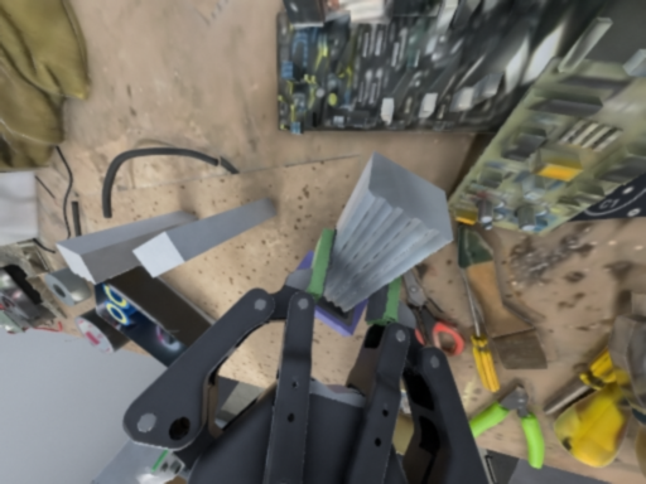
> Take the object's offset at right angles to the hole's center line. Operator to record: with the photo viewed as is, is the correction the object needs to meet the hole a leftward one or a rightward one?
Rightward
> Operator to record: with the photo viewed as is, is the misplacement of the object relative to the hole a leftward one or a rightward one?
Leftward
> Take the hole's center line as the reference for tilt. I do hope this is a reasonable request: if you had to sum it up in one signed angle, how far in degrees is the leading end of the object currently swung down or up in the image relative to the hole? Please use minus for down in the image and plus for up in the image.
-5°
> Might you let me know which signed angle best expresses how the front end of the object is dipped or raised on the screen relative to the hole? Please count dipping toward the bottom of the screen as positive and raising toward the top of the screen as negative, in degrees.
+5°
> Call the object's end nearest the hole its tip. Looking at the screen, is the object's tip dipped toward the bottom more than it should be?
Yes
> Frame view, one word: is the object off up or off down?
up
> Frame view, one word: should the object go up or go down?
down
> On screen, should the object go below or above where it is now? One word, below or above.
below
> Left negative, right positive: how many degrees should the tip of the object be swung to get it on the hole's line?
2°
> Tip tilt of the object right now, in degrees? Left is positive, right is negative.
+2°
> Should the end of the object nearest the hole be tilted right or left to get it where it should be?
right
